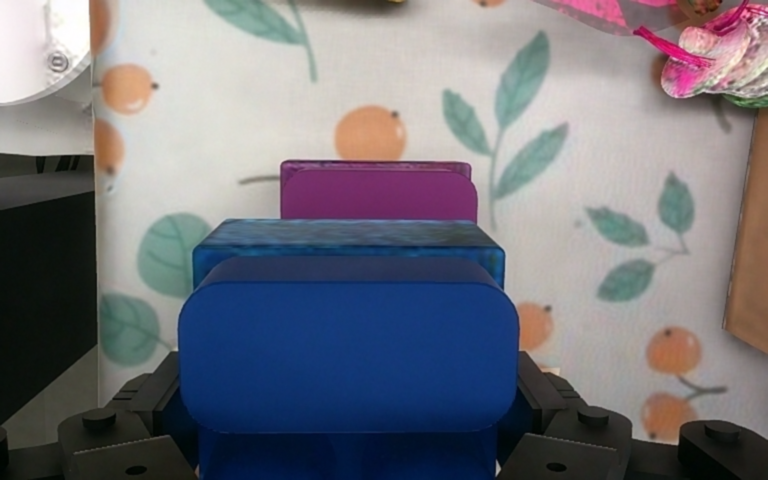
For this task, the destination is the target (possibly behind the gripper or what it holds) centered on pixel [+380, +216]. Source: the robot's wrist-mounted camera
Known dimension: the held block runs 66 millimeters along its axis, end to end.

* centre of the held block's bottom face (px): [349, 341]
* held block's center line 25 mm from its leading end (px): [349, 377]
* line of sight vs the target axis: 6.7°
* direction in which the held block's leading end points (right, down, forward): [-0.05, -0.18, 0.98]
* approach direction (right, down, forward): [-0.06, -0.13, 0.99]

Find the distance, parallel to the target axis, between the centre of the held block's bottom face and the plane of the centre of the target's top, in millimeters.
Can't tell exactly when looking along the axis: about 34 to 57 mm. A look from the side would help.
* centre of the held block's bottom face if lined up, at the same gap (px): [388, 231]
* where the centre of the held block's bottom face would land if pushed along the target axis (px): [347, 308]

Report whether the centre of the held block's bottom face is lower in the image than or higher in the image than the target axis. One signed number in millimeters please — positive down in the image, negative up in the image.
27.9

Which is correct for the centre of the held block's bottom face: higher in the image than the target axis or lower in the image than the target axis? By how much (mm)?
27.9 mm lower

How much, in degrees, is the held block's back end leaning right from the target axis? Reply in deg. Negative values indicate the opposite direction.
-0.7

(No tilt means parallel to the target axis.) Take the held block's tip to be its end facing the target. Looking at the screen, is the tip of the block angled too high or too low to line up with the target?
Too high

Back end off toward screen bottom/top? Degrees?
Toward screen bottom, 2.5°

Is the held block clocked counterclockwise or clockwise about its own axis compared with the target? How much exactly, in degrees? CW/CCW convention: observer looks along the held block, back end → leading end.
0.0°
